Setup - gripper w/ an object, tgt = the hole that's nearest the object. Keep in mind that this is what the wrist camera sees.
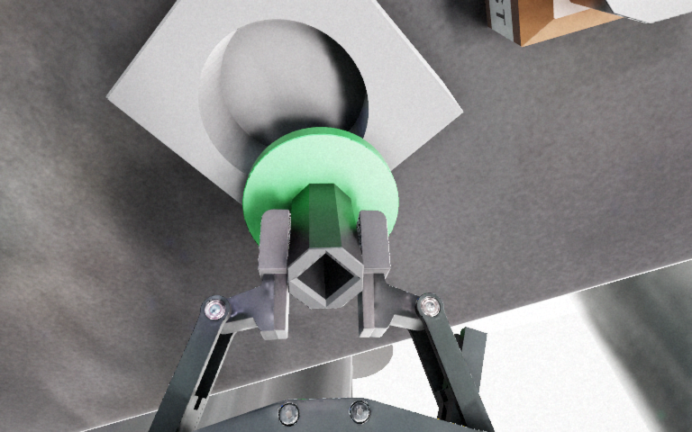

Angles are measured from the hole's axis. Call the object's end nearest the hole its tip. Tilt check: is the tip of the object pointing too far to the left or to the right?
left
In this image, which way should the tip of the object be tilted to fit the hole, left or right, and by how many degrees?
Right, 4 degrees
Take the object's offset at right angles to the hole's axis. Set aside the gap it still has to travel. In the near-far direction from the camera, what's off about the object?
It's too far from the camera.
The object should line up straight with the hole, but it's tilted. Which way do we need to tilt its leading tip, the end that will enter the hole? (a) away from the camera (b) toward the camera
b
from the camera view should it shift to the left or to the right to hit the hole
to the left
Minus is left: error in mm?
18.8 mm
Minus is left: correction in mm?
-18.8 mm
